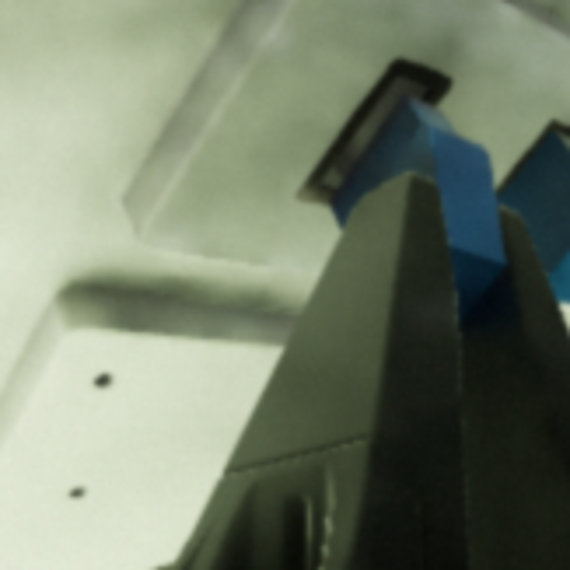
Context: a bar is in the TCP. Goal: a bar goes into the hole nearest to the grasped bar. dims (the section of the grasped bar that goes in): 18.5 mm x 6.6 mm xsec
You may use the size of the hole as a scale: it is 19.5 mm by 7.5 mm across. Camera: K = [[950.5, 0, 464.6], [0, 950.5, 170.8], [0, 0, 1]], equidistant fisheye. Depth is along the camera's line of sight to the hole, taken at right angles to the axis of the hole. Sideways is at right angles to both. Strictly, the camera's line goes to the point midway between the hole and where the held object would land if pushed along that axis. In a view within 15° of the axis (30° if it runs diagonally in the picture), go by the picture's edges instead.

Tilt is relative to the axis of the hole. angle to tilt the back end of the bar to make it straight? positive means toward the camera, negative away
-12°

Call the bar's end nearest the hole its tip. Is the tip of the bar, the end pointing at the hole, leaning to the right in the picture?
Yes
